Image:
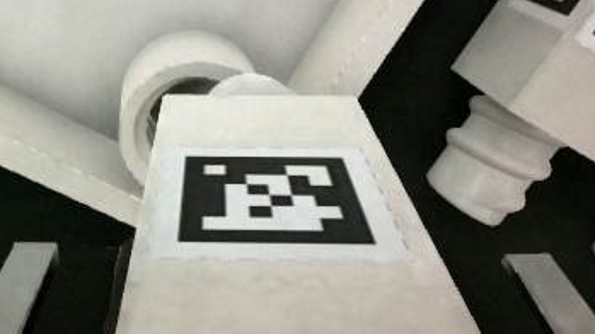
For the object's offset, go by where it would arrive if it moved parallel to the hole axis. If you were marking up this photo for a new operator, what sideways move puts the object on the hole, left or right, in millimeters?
Left, 11.3 mm
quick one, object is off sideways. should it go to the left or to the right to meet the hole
to the left
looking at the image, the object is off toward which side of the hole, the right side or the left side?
the right side
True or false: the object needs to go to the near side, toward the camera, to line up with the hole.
False
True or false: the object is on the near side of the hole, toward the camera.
True
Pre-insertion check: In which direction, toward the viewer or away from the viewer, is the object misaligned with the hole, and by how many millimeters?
Toward the viewer, 1.4 mm
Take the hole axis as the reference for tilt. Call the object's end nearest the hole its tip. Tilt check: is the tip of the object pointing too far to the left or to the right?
right
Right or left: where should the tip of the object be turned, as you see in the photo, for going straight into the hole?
left
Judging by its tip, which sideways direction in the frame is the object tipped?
Right
